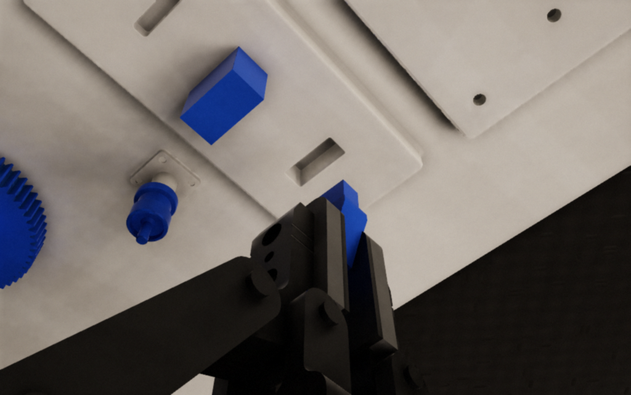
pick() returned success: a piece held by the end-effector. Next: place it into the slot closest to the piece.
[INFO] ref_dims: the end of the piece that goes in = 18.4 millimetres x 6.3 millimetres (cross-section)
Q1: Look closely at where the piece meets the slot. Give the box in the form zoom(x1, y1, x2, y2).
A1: zoom(220, 110, 370, 260)
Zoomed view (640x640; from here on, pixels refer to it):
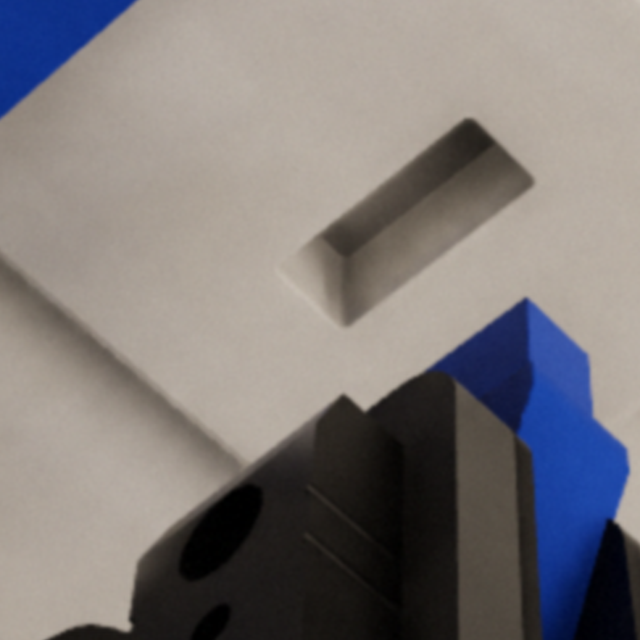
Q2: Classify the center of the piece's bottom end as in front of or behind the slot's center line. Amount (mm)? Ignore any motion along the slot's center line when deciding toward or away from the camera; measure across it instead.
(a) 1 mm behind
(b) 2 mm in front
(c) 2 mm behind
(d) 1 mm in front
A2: b
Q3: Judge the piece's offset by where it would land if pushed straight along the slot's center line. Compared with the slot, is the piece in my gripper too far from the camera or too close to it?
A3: It's too close to the camera.
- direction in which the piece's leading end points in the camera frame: [0.01, -0.58, 0.81]
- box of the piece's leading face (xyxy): [317, 296, 589, 503]
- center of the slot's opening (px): (404, 226)
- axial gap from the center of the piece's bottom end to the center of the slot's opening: 26 mm
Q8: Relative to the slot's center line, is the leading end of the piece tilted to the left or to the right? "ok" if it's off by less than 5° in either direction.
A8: ok
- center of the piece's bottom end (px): (452, 403)
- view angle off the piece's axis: 36.3°
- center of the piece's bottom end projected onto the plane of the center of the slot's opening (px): (447, 202)
